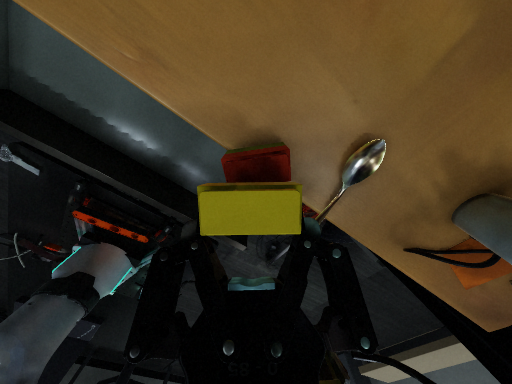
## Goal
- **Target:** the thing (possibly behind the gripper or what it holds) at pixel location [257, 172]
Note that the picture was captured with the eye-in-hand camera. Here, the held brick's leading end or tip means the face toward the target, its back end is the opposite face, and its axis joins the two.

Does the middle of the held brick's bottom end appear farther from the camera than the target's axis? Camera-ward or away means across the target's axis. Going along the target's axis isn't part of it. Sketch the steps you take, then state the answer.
Leading end at (251, 203), target at (257, 172)
Gap along the axis ≈ 37.6 mm
Pushed straight on, it lands at (252, 182)
Its miss has a component of 10.6 px farther from the camera
Scale that way ≈ 0.99 px/mm
Offset = 10.6 / 0.99 = 10.7 mm
Final answer: yes

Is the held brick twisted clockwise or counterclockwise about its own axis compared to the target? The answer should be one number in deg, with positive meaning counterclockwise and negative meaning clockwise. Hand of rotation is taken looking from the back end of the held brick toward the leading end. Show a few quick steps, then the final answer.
Across its leading end, its midline runs from (208, 204) to (294, 203)
Matched to the target, that would run from (208, 209) to (294, 197)
So it's rolled about 8° clockwise
Final answer: -8

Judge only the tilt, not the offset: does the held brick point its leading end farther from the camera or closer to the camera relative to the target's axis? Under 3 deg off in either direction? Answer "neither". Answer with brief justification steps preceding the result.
If it were straight, the held brick would be seen about 32° from end-on
It's seen about 13° from end-on
Its back end leans 32 - 13 = 19° closer to the camera, so its leading end points farther from the camera
Final answer: farther

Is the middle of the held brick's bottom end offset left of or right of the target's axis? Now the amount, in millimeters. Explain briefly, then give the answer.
Leading end at (251, 203), target at (257, 172)
Gap along the axis ≈ 37.6 mm
Pushed straight on, it lands at (252, 182)
Its miss has a component of 4.7 px left
Scale that way ≈ 1.06 px/mm
Offset = 4.7 / 1.06 = 4.4 mm
Final answer: 4.4 mm left

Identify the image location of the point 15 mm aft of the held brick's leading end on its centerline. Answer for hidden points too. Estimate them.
(250, 209)

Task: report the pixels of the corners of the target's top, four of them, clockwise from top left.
(222, 162), (288, 153), (289, 181), (229, 189)

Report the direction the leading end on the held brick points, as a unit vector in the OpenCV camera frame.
[0.00, -0.15, 0.99]

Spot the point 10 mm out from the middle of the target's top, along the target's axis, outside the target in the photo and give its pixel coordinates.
(257, 176)
